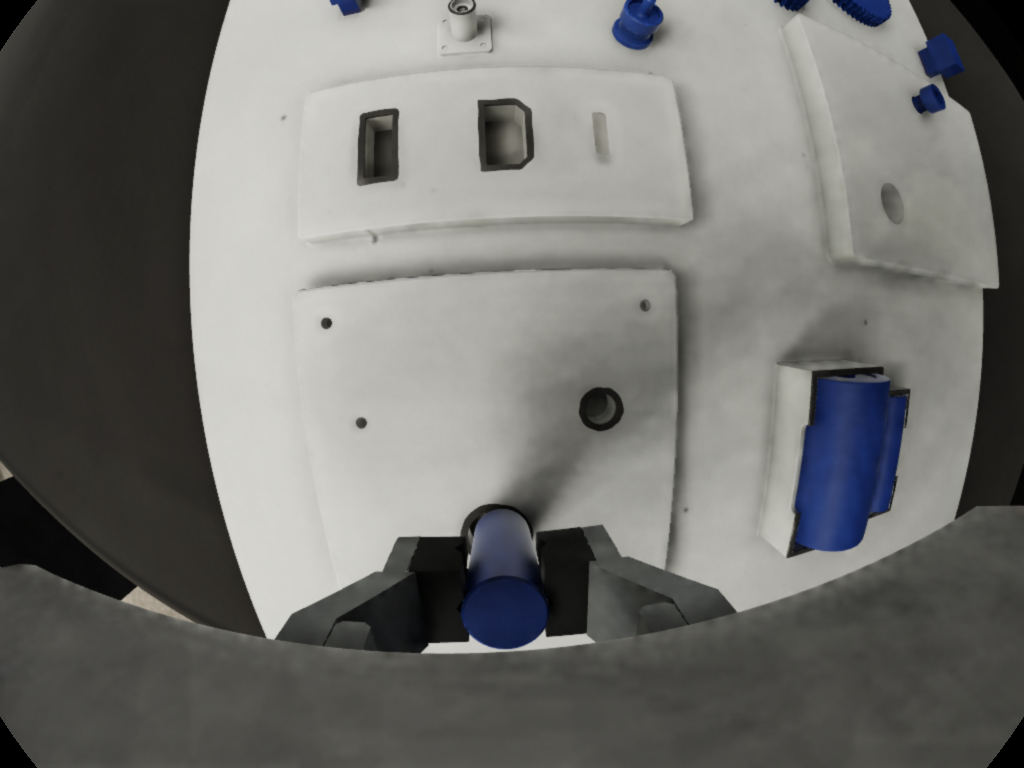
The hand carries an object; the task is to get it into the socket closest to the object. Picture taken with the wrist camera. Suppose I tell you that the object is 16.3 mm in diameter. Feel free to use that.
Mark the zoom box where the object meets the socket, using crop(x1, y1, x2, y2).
crop(300, 440, 600, 740)
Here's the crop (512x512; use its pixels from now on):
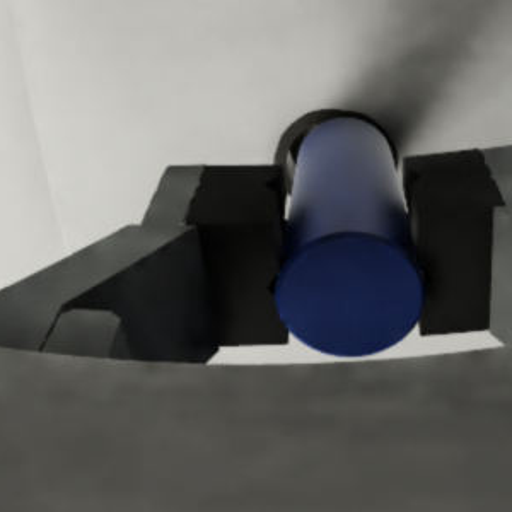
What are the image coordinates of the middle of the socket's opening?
(336, 164)
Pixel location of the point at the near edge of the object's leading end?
(343, 116)
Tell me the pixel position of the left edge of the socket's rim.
(286, 165)
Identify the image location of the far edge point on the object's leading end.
(346, 204)
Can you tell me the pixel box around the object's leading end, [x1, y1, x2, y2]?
[298, 117, 391, 204]
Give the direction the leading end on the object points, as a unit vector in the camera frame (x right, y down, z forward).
[-0.04, 0.04, 1.00]
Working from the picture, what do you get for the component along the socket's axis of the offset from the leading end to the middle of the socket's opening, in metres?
0.0030 m
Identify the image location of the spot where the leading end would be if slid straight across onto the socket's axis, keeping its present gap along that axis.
(336, 172)
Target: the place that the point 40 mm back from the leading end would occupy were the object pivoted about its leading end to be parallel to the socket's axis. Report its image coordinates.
(351, 311)
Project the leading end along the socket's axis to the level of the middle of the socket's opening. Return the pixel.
(344, 153)
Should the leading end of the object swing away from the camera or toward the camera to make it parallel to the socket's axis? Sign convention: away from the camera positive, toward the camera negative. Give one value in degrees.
-11
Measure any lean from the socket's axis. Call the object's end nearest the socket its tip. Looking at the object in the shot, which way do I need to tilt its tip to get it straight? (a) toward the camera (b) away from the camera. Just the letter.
a
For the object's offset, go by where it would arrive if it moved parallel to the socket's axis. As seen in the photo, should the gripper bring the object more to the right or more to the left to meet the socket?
It should bring it more to the left.
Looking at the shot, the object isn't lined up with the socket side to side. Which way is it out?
Right
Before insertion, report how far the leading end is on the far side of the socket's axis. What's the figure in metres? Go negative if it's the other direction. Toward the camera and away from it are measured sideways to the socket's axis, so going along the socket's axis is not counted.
-0.0023
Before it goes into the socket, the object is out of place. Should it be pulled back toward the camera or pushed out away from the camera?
Pushed out
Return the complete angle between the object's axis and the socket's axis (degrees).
11°
